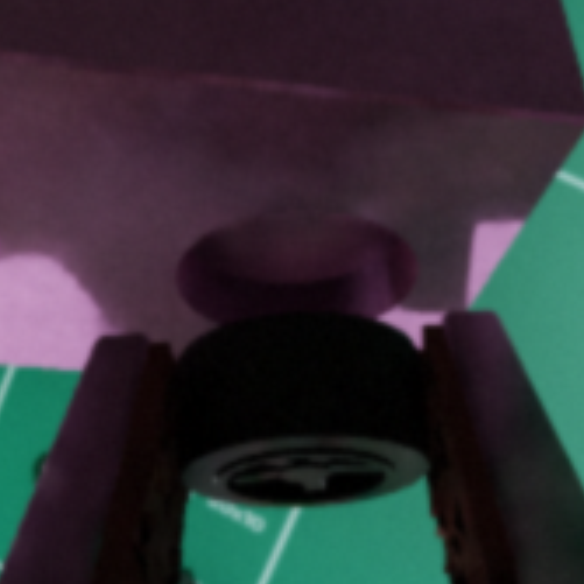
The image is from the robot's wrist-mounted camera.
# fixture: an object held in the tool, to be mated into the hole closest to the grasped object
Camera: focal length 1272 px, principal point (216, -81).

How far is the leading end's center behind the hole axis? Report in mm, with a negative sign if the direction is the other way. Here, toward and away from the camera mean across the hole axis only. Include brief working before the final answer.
Leading end at (297, 357), hole at (296, 277)
Gap along the axis ≈ 12.6 mm
Pushed straight in, it lands at (290, 244)
Its miss has a component of 33.9 px toward the viewer
Scale that way ≈ 4.89 px/mm
Offset = 33.9 / 4.89 = 6.9 mm
Final answer: -6.9

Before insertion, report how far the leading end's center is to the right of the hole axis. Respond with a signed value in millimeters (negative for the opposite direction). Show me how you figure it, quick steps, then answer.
Leading end at (297, 357), hole at (296, 277)
Gap along the axis ≈ 12.6 mm
Pushed straight in, it lands at (290, 244)
Its miss has a component of 4.4 px to the left
Scale that way ≈ 9.32 px/mm
Offset = 4.4 / 9.32 = 0.5 mm
Final answer: -0.5

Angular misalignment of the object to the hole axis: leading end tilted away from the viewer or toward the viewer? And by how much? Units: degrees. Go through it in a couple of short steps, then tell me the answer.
If it were straight, the object would be seen about 63° from end-on
It's seen about 70° from end-on
Its back end leans 70 - 63 = 7° away from the viewer, so its leading end points toward the viewer
Final answer: 7 degrees toward

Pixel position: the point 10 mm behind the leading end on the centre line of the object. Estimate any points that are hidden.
(304, 463)

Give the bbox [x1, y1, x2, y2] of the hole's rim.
[175, 210, 418, 336]

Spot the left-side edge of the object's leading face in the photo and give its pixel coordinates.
(173, 363)

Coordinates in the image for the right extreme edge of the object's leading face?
(421, 350)
